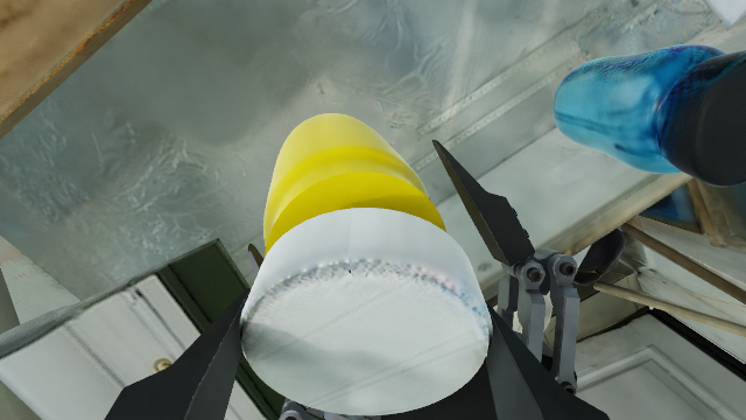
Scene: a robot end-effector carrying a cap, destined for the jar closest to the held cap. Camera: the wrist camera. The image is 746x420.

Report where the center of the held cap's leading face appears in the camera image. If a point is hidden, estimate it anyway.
(366,296)
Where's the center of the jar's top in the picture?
(360,262)
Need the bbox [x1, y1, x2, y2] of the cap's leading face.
[258, 207, 474, 360]
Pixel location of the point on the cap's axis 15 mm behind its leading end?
(366,344)
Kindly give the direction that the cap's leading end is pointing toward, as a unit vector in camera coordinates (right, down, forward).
[0.00, -0.57, 0.82]
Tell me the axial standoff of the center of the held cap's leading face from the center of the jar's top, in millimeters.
11.2 mm
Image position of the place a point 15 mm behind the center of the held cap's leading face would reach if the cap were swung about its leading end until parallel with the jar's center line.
(377,331)
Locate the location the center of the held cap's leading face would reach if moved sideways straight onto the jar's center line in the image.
(366,281)
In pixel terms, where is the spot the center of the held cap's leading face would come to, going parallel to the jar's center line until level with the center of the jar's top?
(360,275)
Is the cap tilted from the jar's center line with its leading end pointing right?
yes
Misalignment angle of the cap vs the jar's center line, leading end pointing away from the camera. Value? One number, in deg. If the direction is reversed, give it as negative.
-12.1
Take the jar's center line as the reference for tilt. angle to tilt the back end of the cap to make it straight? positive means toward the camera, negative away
+12.1°
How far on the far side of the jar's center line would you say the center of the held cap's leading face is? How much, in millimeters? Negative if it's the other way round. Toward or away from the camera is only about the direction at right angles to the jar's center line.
+4.3
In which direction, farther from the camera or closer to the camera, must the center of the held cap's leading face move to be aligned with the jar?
closer
